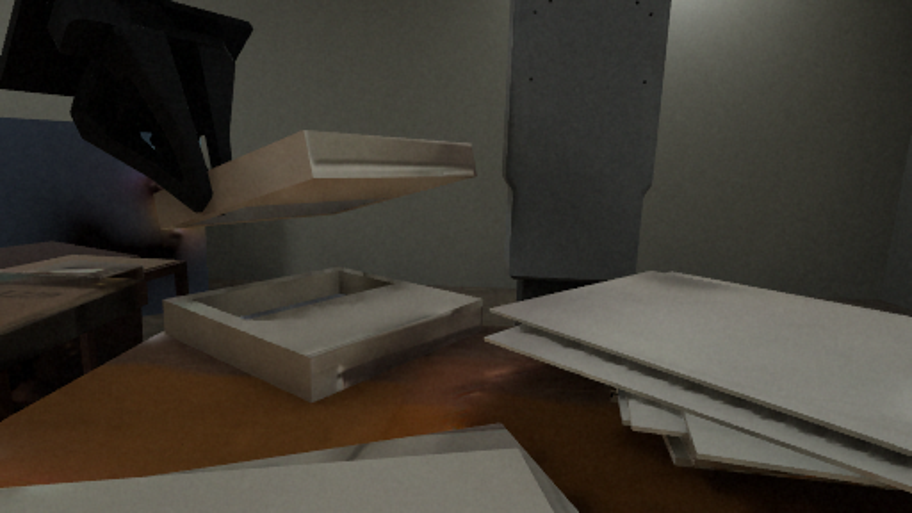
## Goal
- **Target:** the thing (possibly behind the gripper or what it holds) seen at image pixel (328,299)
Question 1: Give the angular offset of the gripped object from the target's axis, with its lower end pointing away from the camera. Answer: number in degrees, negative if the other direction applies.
-12
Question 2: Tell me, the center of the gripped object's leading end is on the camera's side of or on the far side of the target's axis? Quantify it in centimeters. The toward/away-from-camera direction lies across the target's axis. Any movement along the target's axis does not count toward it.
Unclear from this view: somewhere between 0.30 cm to the far side and 1.80 cm to the far side. A closer look or another angle would help.
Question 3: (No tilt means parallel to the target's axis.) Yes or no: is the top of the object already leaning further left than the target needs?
yes
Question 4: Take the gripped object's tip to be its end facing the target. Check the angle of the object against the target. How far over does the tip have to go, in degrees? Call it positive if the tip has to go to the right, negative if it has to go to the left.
-10°
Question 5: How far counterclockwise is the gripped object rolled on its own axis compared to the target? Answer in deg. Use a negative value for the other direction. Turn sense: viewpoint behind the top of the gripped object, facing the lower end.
+3
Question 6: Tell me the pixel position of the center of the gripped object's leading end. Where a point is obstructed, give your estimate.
(327, 201)
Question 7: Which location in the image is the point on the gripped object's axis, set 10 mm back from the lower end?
(323, 183)
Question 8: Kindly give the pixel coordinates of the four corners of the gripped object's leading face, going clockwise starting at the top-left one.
(160, 230), (313, 178), (477, 176), (334, 214)
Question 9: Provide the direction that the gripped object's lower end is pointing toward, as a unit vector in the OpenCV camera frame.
[0.19, 0.98, 0.03]
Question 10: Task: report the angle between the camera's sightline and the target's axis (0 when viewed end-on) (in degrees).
75
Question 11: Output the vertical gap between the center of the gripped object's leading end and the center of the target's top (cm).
5.15
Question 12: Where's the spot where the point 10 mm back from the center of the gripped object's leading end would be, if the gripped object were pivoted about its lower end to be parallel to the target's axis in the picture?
(326, 182)
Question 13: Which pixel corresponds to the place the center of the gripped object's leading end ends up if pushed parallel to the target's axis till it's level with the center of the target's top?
(328, 294)
